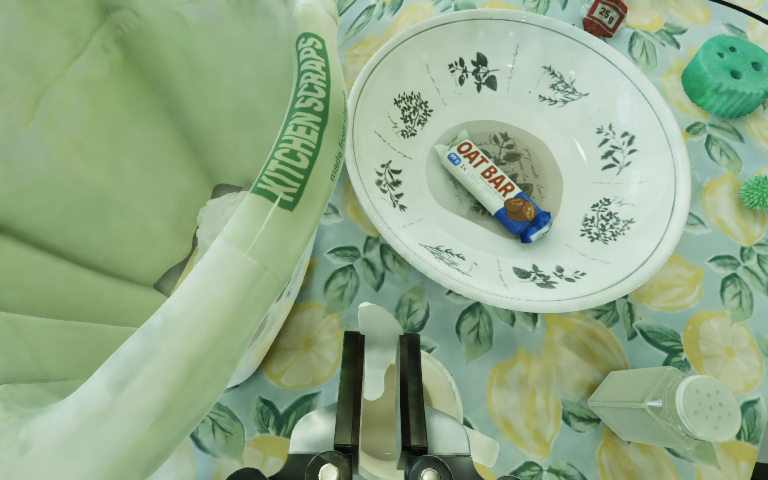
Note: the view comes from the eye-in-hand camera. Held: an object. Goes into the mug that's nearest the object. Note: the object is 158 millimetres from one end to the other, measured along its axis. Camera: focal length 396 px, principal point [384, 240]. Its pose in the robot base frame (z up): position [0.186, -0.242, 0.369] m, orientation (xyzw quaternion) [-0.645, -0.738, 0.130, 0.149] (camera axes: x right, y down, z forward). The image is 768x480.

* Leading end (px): [371, 398]
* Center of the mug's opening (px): [399, 411]
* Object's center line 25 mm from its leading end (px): [372, 391]
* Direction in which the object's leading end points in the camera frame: [-0.05, 0.51, 0.86]
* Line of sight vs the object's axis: 9°

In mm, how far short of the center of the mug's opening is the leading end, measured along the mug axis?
Hard to tell when looking along the axis: probably 2 to 30 mm. A look from the side would settle it.
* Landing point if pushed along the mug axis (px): [370, 398]

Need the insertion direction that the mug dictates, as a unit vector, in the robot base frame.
[0.00, 0.00, -1.00]

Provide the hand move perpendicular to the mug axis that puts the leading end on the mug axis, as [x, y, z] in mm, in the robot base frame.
[5.1, 18.7, 0.0]

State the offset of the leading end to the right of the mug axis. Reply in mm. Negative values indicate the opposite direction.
-17.9

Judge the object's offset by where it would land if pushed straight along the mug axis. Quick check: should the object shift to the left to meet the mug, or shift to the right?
It should shift to the right.

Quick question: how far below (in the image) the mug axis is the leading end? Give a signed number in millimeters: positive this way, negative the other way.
-7.3

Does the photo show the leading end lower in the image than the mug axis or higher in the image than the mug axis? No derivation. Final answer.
Higher

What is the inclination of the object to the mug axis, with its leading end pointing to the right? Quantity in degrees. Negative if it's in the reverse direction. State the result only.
0

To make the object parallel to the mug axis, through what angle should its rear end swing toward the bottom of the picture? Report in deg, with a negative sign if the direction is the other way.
8

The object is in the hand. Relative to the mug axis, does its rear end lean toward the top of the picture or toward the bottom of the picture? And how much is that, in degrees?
8° up

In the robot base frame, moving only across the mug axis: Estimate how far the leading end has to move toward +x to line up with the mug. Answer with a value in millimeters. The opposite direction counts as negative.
5.1

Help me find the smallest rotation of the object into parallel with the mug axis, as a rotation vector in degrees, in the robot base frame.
[-1, 8, 0]
